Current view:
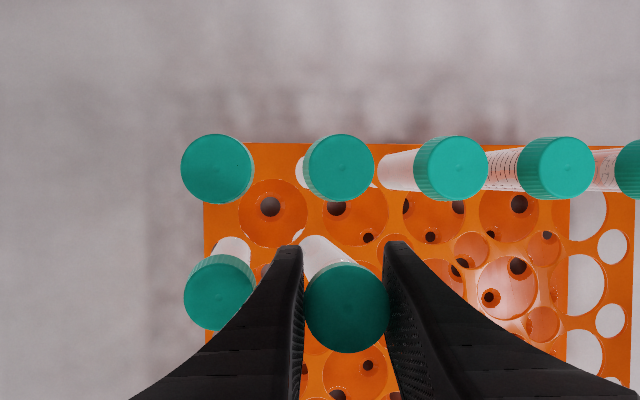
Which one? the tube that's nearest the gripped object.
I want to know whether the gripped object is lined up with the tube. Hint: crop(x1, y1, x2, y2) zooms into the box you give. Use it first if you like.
crop(240, 190, 410, 360)
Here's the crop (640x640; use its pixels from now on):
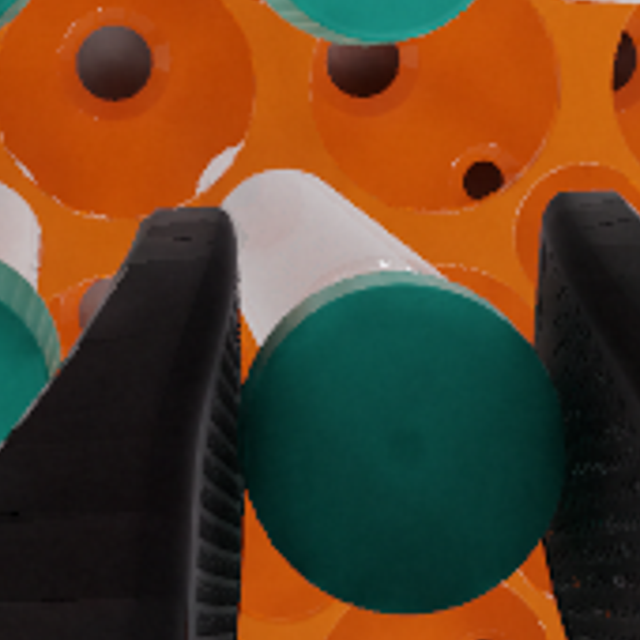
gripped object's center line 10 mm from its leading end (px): [404, 446]
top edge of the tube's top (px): [381, 255]
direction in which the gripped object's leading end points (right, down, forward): [0.00, 0.14, 0.99]
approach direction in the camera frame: [-0.14, -0.05, 0.99]
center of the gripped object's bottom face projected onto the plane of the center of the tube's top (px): [346, 359]
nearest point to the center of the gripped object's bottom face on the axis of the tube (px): [436, 430]
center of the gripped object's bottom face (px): [395, 430]
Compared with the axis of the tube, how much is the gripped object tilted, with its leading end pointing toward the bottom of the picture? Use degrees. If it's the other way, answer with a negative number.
10.7
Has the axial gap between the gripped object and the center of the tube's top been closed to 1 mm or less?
no
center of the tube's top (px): [381, 359]
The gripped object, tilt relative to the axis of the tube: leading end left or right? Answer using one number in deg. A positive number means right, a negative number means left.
7.7
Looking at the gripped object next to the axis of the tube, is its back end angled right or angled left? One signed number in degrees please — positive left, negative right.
7.7
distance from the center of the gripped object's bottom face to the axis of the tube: 2.9 mm
